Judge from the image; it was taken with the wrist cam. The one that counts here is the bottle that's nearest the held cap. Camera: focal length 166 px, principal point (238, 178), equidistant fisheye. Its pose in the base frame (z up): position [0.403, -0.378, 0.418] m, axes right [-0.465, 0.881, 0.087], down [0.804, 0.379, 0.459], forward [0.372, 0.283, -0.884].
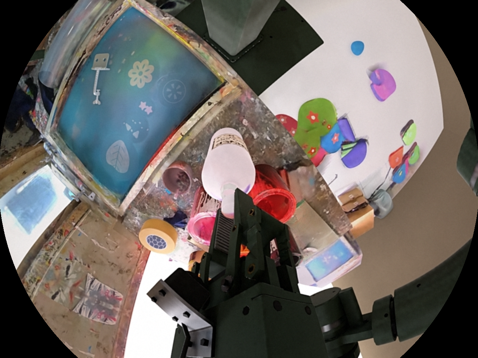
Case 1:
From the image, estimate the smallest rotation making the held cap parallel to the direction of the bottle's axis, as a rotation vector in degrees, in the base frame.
[-2, 0, 0]
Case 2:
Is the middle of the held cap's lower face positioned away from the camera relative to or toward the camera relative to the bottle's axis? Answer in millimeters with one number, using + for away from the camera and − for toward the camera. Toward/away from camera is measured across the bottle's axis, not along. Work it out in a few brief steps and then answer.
Leading end at (232, 203), bottle at (229, 195)
Gap along the axis ≈ 5.6 mm
Pushed straight on, it lands at (232, 200)
Its miss has a component of 5.1 px away from the camera
Scale that way ≈ 0.66 px/mm
Offset = 5.1 / 0.66 = 7.7 mm
Answer: +7.7
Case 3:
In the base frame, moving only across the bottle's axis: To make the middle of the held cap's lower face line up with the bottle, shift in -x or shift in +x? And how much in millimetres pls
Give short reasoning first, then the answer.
Move right ≈ -2.9 mm, along [-0.50, 0.86, 0.00]
Move away from the camera ≈ -7.7 mm, along [0.86, 0.50, 0.00]
x: -2.9 × -0.5 + -7.7 × 0.86 = -5.2 mm
Answer: -x, 5.2 mm
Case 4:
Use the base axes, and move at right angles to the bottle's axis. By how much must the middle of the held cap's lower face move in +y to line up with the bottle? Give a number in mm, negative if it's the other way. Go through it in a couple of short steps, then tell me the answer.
Move right ≈ -2.9 mm, along [-0.50, 0.86, 0.00]
Move away from the camera ≈ -7.7 mm, along [0.86, 0.50, 0.00]
y: -2.9 × 0.86 + -7.7 × 0.5 = -6.3 mm
Answer: -6.3
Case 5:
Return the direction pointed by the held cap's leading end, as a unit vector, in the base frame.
[0.01, 0.04, -1.00]
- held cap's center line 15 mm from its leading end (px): (233, 210)
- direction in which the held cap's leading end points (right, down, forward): [-0.06, -0.44, 0.90]
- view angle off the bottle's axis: 33°
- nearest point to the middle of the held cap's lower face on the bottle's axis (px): (229, 198)
